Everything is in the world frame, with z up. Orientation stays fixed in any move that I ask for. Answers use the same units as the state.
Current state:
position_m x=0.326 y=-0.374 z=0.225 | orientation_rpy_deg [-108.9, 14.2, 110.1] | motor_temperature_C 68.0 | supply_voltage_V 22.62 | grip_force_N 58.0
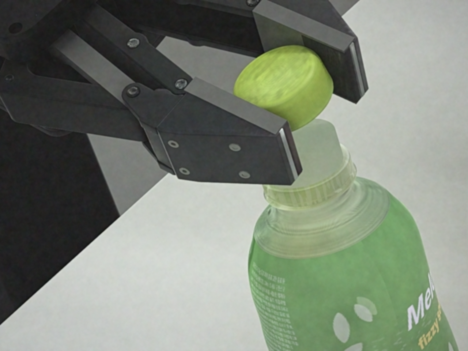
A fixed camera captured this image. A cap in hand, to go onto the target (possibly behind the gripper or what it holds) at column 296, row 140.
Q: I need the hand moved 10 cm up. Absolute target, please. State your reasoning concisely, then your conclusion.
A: Now at x=0.326 y=-0.374 z=0.225
Move by x=0.000 y=0.000 z=0.100
x: 0.326 + 0.000 = 0.326
y: -0.374 + 0.000 = -0.374
z: 0.225 + 0.100 = 0.325
Answer: x=0.326 y=-0.374 z=0.325

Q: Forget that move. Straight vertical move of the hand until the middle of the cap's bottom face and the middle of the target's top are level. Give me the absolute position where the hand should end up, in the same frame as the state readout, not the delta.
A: x=0.326 y=-0.374 z=0.211
